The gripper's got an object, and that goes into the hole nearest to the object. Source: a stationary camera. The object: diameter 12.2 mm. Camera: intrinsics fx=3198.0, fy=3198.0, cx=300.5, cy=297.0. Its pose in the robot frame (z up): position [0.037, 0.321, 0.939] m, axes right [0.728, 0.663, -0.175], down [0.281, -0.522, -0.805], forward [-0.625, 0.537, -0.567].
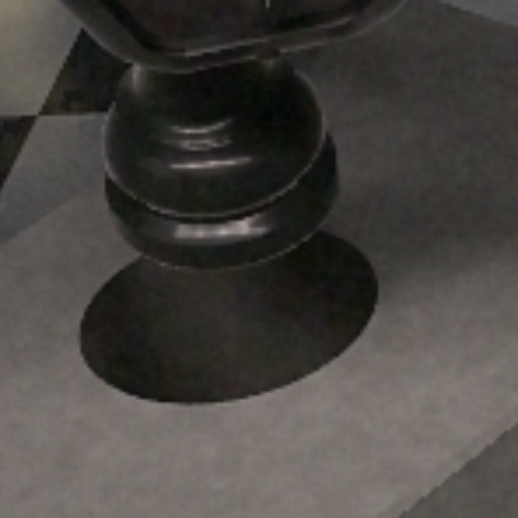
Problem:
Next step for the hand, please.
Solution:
Tilt the object's top 6 degrees to the far side, pivoting on its bottom. Then guide it straight in.
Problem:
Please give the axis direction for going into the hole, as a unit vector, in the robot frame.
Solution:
[0.00, 0.00, -1.00]
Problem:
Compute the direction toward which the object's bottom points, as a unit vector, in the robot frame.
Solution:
[-0.10, 0.04, -0.99]
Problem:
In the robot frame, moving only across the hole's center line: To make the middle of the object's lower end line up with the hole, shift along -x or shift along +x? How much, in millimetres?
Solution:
-x, 1.7 mm
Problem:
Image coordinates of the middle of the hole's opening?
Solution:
(227, 310)
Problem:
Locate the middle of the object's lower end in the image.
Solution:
(226, 199)
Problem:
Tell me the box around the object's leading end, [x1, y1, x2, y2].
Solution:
[111, 126, 341, 275]
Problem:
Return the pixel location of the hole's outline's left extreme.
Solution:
(79, 344)
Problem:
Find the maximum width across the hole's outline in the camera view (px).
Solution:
305 px
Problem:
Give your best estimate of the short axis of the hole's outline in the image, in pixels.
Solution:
172 px
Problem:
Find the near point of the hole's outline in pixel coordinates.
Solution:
(247, 398)
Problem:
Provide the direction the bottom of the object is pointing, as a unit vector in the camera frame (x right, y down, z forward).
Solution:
[0.13, 0.75, 0.65]
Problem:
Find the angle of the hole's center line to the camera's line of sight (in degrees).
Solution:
56 degrees
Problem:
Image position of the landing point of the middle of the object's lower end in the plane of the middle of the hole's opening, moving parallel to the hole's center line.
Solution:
(253, 317)
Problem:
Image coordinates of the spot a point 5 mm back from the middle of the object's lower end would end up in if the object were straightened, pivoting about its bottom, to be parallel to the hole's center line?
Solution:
(208, 119)
